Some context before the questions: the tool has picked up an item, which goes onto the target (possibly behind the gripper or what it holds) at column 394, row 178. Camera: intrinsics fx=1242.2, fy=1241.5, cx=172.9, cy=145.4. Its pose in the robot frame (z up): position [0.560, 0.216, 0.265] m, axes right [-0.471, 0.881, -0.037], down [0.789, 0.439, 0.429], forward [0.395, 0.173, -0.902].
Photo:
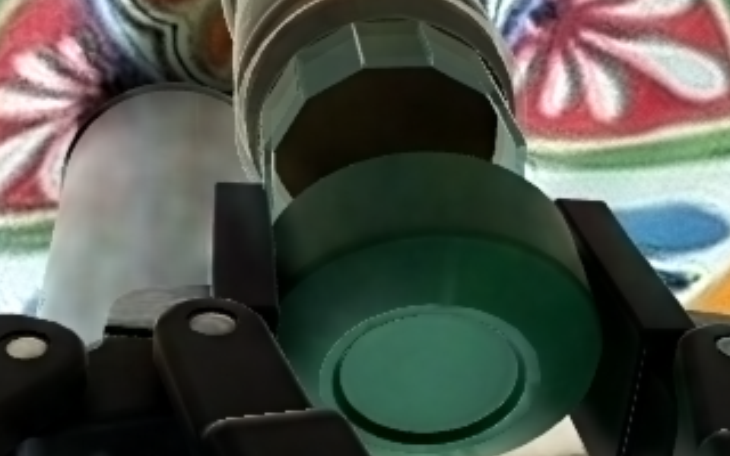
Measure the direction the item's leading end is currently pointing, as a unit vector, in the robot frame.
[-0.19, -0.08, -0.98]
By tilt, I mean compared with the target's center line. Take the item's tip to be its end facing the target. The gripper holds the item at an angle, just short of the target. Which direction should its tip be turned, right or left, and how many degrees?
Left, 4.8 degrees
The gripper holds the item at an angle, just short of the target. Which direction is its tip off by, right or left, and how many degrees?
Right, 4.8 degrees
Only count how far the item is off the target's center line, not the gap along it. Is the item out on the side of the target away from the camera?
Yes
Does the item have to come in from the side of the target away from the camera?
Yes
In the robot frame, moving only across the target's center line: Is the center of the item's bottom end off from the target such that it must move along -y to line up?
yes
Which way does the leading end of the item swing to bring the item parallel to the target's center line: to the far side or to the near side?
far side
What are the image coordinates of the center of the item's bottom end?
[413, 273]
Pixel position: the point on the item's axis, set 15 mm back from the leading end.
[425, 360]
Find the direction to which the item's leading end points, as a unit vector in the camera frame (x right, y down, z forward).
[0.06, -0.61, 0.79]
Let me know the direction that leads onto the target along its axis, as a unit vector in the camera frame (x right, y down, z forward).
[0.04, -0.43, 0.90]
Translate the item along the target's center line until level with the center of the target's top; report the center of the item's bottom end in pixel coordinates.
[406, 245]
